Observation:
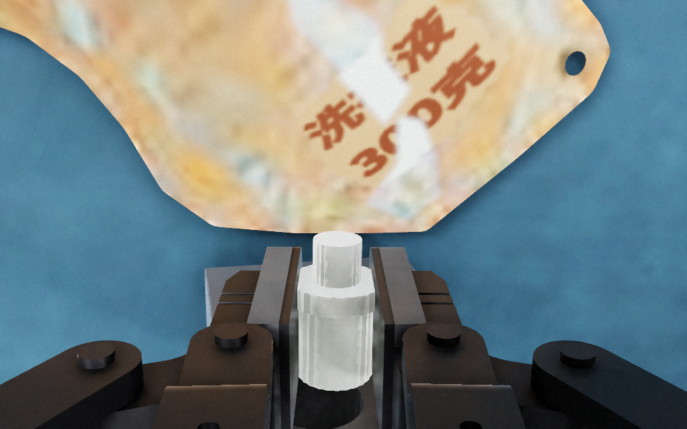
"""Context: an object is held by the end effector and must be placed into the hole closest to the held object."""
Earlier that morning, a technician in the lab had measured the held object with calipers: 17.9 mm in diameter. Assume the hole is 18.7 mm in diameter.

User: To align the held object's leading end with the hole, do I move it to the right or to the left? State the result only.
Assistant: Left
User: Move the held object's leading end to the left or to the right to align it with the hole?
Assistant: Left
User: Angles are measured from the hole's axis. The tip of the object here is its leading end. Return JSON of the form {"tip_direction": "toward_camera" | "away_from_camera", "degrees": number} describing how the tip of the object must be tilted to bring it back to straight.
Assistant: {"tip_direction": "away_from_camera", "degrees": 5.1}
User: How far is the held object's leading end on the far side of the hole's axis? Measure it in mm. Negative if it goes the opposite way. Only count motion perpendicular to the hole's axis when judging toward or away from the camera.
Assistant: -5.1
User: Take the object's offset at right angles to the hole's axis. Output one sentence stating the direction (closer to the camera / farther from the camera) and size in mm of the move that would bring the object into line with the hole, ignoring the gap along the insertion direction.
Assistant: Move it 5.1 mm farther from the camera.
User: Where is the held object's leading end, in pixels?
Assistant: [334, 373]
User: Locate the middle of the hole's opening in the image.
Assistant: [318, 401]
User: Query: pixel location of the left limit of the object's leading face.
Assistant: [296, 373]
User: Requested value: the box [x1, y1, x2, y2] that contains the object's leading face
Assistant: [296, 356, 372, 393]
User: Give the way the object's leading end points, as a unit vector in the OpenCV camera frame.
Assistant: [-0.03, 0.95, 0.30]
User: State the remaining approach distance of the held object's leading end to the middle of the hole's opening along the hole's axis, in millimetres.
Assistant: 10.1 mm
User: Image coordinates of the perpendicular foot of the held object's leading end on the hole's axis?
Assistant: [319, 359]
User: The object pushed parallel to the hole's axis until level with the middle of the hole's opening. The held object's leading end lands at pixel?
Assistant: [332, 416]
